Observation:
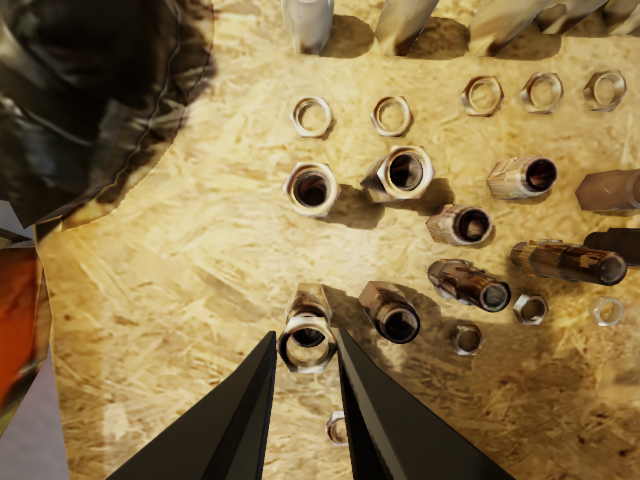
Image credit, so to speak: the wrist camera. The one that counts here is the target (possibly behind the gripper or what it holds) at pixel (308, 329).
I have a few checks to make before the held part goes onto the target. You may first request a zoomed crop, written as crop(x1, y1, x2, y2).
crop(250, 290, 370, 410)
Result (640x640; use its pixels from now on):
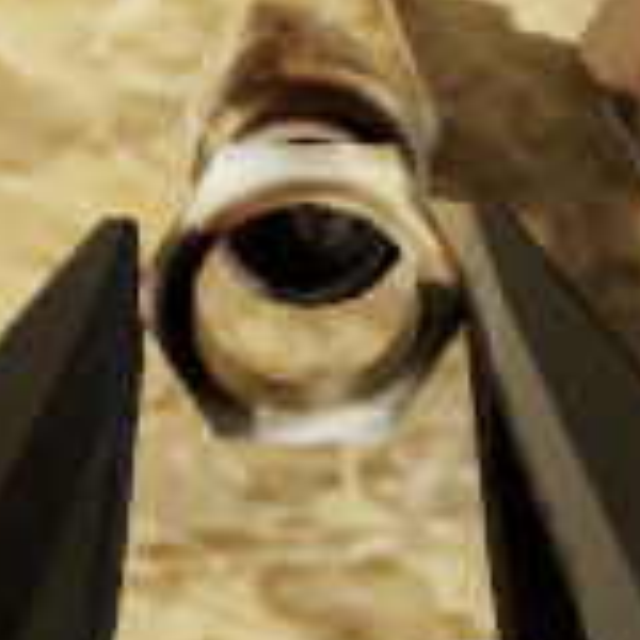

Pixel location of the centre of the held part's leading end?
[306, 281]

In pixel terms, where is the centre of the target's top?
[310, 208]

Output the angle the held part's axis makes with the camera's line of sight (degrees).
32°

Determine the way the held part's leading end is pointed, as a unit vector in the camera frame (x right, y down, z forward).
[-0.05, -0.14, 0.99]

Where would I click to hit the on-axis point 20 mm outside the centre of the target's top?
[307, 322]

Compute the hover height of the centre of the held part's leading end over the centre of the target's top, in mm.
16.4 mm

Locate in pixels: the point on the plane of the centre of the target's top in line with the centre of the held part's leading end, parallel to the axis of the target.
[308, 193]

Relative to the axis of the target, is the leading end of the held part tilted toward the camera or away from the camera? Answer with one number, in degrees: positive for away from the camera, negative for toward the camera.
-3

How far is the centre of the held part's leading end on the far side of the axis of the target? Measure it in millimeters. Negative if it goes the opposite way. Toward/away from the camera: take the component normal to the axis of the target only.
-1.6

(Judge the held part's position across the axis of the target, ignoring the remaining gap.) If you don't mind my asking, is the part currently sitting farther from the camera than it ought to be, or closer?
closer

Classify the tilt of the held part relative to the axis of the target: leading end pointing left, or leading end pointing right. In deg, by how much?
left, 1°

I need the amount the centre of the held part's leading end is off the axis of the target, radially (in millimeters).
1.6 mm
